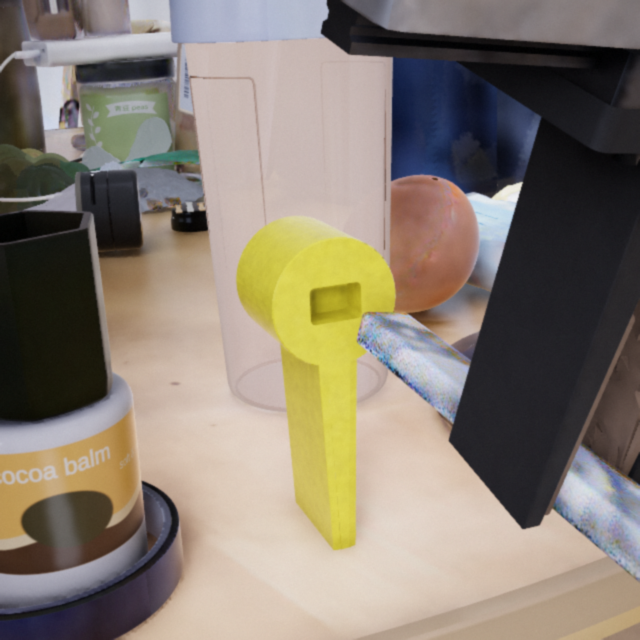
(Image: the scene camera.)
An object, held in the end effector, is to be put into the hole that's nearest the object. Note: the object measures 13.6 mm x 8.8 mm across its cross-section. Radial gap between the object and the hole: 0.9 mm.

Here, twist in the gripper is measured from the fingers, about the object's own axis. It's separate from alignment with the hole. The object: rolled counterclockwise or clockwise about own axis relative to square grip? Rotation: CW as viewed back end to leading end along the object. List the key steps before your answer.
Across its leading end, its midline runs from (376, 342) to (384, 310)
Square in the fingers, that would run from (377, 342) to (382, 310)
So it's rolled about 6° clockwise
Final answer: Clockwise

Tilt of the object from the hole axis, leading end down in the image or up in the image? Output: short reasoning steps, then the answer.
Leading end at (380, 326)
50 mm back along its center line: (502, 423)
If it were straight, that would be at (485, 395)
The difference has a component of 33.1 px down in the image
At about 4.49 px/mm, that's 33.1 / 4.49 = 7.4 mm
Its back end leans asin(7.4 / 50) = 9° that way, so its leading end points up in the image
Final answer: Up

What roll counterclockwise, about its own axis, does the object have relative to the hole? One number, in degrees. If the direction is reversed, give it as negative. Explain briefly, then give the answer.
Across its leading end, its midline runs from (376, 342) to (384, 310)
Matched to the hole, that would run from (379, 342) to (381, 310)
So it's rolled about 12° clockwise
Final answer: -12

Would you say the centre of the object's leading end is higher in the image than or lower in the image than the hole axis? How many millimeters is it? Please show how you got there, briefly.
Leading end at (380, 326), hole at (336, 303)
Gap along the axis ≈ 27.8 mm
Pushed straight in, it lands at (337, 298)
Its miss has a component of 5.2 px up in the image
Scale that way ≈ 3.47 px/mm
Offset = 5.2 / 3.47 = 1.5 mm
Final answer: Higher, 1.5 mm

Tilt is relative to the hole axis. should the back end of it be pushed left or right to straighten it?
left

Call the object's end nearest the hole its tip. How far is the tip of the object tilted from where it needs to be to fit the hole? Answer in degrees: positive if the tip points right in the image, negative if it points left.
-6°

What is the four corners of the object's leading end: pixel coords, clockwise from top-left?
(361, 310), (406, 310), (398, 342), (353, 342)

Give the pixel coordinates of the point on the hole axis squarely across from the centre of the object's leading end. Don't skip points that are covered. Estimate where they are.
(378, 332)

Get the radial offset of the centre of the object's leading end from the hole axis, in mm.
1.6 mm
